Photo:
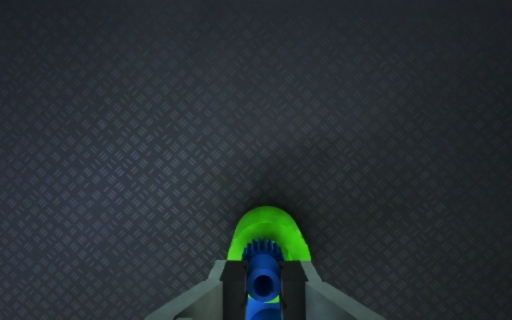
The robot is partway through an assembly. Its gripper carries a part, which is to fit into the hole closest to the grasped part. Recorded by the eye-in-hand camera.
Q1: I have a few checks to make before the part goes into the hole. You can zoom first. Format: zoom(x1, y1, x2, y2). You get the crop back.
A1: zoom(190, 180, 330, 320)
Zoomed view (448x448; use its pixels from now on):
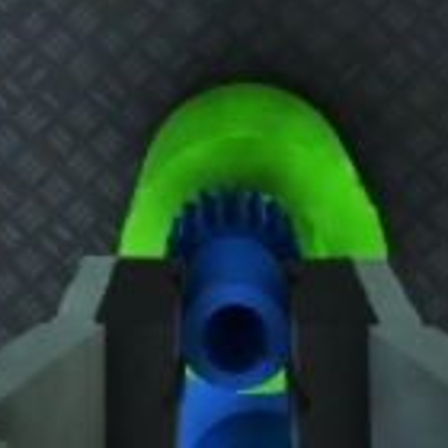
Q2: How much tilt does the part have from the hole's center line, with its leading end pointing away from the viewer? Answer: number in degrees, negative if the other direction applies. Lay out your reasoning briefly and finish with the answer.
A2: If it were straight, the part would be seen about 32° from end-on
It's seen about 31° from end-on
Its back end leans 32 - 31 = 1° toward the viewer, so its leading end points away from the viewer
Answer: 1
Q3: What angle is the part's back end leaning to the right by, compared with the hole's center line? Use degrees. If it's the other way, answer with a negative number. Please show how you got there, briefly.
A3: Leading end at (232, 246)
20 mm back along its center line: (234, 336)
If it were straight, that would be at (234, 337)
The difference has a component of 0.5 px to the right
At about 7.54 px/mm, that's 0.5 / 7.54 = 0.1 mm
Its back end leans asin(0.1 / 20) = 0° that way
Answer: 0
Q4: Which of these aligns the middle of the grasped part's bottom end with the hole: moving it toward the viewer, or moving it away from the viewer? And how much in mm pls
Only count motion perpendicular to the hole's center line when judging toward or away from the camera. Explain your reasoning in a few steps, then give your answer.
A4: Leading end at (232, 246), hole at (252, 265)
Gap along the axis ≈ 6.4 mm
Pushed straight in, it lands at (232, 224)
Its miss has a component of 42.1 px toward the viewer
Scale that way ≈ 5.4 px/mm
Offset = 42.1 / 5.4 = 7.8 mm
Answer: Away, 7.8 mm
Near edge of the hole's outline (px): (249, 193)
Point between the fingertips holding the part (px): (234, 300)
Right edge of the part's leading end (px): (298, 243)
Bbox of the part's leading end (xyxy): [167, 181, 298, 310]
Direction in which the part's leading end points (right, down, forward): [0.02, -0.03, 1.00]
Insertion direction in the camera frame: [0.03, -0.04, 1.00]
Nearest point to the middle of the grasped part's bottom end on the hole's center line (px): (254, 290)
